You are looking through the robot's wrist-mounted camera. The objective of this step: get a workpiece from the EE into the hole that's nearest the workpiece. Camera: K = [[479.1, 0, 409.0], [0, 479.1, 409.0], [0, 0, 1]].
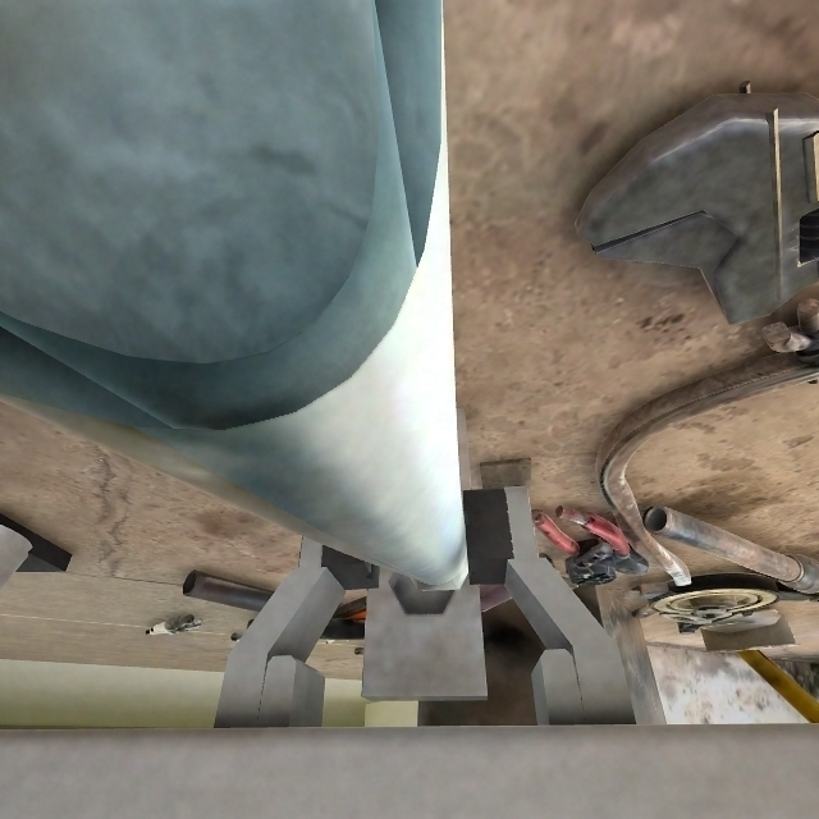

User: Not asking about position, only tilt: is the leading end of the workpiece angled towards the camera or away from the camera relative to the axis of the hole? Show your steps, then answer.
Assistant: Leading end at [440, 557]
50 mm back along its center line: [430, 542]
If it were straight, that would be at [428, 502]
The difference has a component of 36.4 px towards the camera
At about 3.23 px/mm, that's 36.4 / 3.23 = 11.3 mm
Its rear end leans asin(11.3 / 50) = 13° that way, so its leading end points away from the camera
=> Away
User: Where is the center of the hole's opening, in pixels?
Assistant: [423, 580]
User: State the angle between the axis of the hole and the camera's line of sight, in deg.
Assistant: 17°
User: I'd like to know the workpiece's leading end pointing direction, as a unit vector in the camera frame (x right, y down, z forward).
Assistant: [0.12, 0.37, 0.92]
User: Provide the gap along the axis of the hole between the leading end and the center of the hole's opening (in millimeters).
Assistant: 26.8 mm
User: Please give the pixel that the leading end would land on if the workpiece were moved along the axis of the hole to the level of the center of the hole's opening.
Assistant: [444, 578]
